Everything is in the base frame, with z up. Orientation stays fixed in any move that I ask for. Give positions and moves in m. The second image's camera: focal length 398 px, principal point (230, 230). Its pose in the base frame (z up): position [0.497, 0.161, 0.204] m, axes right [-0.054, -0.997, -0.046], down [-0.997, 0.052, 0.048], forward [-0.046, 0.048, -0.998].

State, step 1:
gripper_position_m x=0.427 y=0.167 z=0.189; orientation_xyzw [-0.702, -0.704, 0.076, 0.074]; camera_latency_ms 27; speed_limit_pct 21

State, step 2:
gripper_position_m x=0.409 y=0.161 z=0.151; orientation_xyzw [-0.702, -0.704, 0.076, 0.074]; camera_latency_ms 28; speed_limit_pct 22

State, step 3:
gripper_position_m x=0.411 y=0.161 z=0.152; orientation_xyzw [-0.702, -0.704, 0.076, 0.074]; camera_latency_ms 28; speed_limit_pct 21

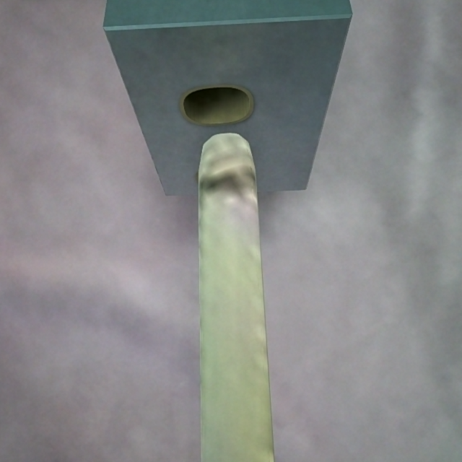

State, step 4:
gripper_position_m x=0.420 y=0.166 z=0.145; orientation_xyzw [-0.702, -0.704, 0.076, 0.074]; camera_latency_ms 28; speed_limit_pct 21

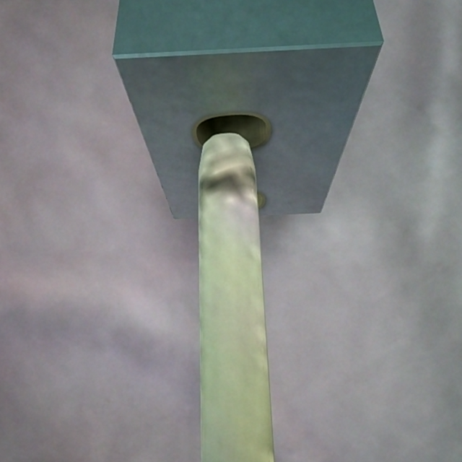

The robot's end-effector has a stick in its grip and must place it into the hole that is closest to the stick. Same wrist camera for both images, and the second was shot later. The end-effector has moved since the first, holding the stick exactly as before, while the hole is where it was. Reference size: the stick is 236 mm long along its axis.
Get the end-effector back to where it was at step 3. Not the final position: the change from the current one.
x=-0.009 y=-0.005 z=0.007
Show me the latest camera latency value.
28 ms
